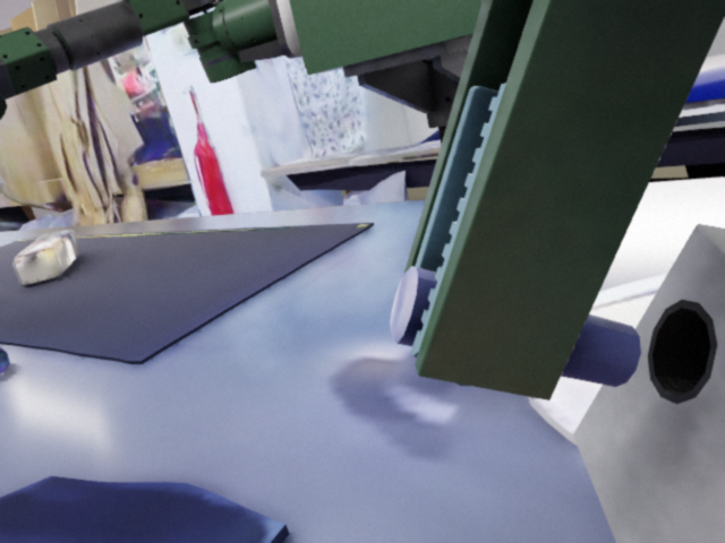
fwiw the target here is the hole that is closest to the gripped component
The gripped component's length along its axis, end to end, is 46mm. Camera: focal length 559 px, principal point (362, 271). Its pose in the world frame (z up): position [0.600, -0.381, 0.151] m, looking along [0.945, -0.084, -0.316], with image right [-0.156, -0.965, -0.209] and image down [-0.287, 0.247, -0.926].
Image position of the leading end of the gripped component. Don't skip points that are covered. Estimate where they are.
(624, 356)
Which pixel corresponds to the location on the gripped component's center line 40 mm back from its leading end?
(431, 314)
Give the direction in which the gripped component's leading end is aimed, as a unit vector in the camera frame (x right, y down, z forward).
[0.96, 0.22, 0.16]
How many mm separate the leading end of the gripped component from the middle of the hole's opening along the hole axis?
14 mm
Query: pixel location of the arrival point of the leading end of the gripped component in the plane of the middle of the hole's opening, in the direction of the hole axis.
(691, 365)
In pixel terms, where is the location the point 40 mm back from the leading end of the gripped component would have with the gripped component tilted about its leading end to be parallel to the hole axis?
(426, 328)
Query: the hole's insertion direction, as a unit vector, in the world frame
[-0.09, -0.92, -0.37]
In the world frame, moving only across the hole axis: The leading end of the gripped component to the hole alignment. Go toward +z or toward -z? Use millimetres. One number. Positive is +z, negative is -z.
1
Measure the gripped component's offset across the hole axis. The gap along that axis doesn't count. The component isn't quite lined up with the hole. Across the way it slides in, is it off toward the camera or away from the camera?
toward
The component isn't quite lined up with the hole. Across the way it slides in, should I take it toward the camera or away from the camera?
away
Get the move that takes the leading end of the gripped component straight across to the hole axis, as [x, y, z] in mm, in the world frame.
[4.4, -0.8, 0.8]
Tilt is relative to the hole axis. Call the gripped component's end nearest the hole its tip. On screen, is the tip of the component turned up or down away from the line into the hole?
down
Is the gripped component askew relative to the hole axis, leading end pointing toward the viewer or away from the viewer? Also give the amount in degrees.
away, 3 degrees
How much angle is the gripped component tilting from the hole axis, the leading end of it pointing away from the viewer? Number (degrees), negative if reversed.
3
